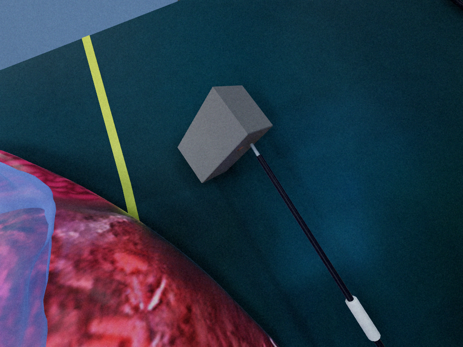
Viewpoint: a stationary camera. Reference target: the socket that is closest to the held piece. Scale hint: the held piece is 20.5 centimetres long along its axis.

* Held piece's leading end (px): (251, 143)
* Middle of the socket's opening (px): (240, 148)
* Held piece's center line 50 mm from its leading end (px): (290, 205)
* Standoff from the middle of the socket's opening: 1.7 mm
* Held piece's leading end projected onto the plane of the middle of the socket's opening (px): (249, 142)
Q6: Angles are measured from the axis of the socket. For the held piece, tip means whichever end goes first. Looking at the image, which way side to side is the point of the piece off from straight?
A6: Right
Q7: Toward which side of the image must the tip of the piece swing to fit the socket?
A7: Left
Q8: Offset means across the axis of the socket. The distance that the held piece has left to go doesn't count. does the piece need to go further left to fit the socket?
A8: yes
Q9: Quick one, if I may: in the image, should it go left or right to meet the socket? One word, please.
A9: left
